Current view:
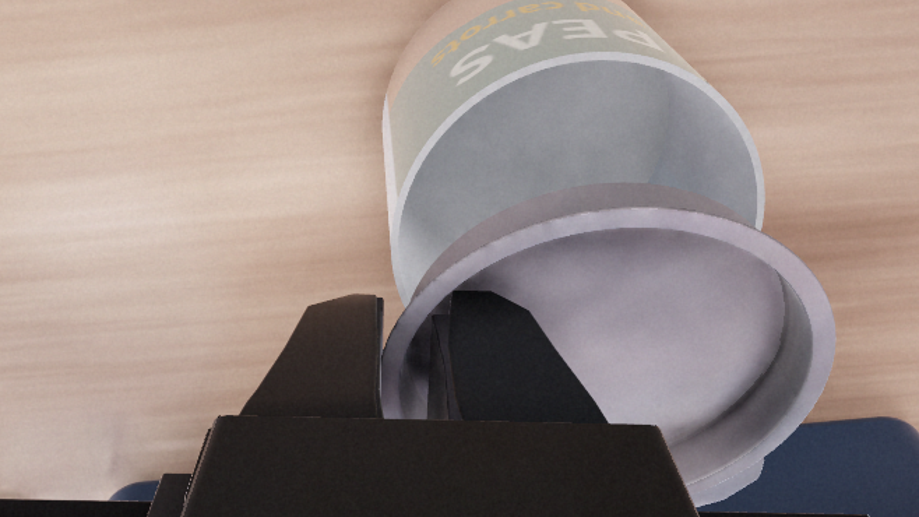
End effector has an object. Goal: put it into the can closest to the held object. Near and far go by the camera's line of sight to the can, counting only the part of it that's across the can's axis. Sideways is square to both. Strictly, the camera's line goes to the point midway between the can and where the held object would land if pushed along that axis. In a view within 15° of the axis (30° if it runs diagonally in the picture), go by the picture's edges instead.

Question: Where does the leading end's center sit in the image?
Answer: (590, 342)
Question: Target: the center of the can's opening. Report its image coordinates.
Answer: (577, 244)
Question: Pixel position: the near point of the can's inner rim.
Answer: (510, 80)
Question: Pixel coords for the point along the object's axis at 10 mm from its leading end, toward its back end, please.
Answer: (600, 389)
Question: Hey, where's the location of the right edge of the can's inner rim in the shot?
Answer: (755, 166)
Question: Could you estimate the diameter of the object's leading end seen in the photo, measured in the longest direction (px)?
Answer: 390 px
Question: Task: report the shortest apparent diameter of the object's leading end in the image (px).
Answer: 269 px
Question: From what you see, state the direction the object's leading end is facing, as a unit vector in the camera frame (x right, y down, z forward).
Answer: [-0.01, -0.73, 0.68]
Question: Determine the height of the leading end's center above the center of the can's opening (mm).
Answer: 18 mm
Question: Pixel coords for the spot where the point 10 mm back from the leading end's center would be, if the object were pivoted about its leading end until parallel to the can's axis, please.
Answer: (605, 380)
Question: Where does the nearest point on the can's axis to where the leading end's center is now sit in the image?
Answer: (602, 299)
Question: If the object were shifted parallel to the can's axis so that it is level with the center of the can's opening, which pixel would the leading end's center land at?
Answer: (567, 284)
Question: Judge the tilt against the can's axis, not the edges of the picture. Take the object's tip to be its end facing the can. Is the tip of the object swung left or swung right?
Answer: It's swung right.
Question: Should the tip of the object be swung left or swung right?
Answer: It should be swung left.
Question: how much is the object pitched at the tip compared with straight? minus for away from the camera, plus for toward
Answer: +8°
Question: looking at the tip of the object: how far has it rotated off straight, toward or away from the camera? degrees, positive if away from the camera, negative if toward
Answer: -8°
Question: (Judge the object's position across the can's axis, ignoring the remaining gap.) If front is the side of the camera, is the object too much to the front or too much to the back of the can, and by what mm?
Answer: Too much to the back, 7 mm.
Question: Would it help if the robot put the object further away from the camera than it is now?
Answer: No
